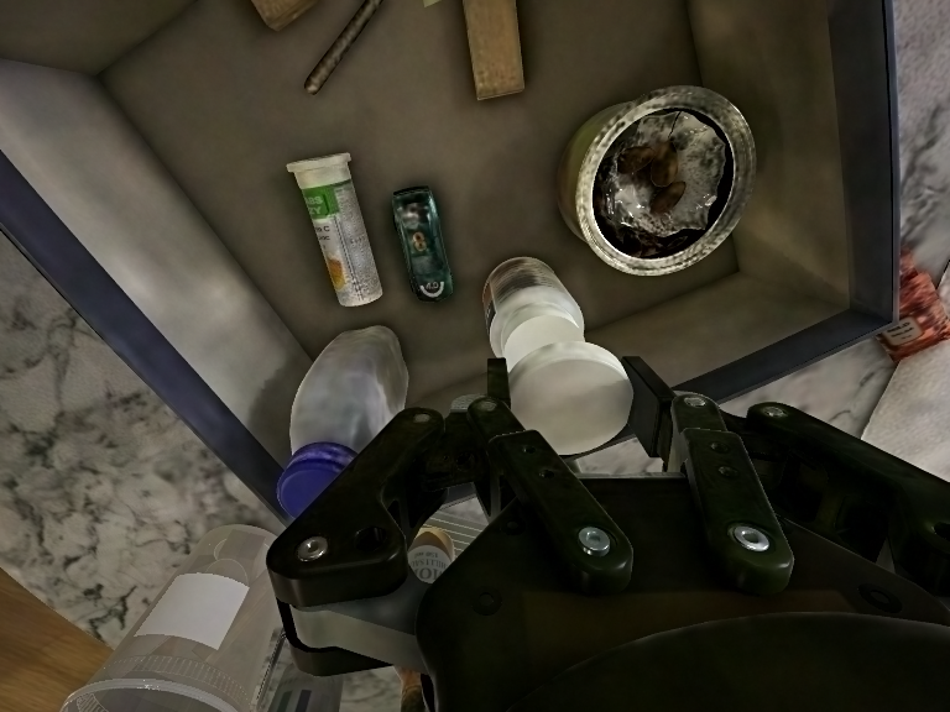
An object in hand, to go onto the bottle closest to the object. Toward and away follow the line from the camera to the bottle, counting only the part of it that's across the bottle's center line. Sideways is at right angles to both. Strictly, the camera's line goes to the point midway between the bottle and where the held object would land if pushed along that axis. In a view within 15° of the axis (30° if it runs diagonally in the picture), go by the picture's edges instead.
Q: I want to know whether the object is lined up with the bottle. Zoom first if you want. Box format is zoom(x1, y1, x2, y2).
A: zoom(440, 220, 710, 490)
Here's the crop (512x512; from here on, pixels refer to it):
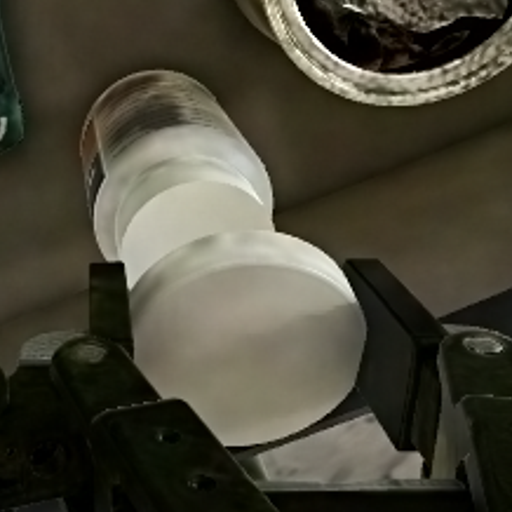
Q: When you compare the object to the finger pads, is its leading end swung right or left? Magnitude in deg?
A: 1 deg left
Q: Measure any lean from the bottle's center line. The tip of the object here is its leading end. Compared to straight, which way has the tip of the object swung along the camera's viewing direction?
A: Toward the camera
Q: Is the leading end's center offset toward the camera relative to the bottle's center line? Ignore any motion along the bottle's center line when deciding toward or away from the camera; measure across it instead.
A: Yes
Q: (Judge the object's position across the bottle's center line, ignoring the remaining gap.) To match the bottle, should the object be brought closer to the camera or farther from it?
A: Farther
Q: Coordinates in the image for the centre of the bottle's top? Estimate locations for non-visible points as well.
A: (198, 253)
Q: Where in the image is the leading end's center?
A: (234, 327)
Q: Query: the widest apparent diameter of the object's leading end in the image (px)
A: 238
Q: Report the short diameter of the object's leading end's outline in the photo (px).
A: 180
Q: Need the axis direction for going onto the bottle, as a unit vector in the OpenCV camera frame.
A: [-0.03, -0.45, 0.89]
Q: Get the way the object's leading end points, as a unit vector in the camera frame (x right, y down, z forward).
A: [0.00, -0.56, 0.83]
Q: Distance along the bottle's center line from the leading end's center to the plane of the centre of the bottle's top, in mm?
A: 50.8 mm
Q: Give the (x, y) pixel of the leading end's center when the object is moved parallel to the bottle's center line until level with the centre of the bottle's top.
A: (192, 223)
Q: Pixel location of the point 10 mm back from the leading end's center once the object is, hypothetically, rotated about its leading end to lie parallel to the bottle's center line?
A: (245, 355)
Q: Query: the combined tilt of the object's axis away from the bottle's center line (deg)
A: 7
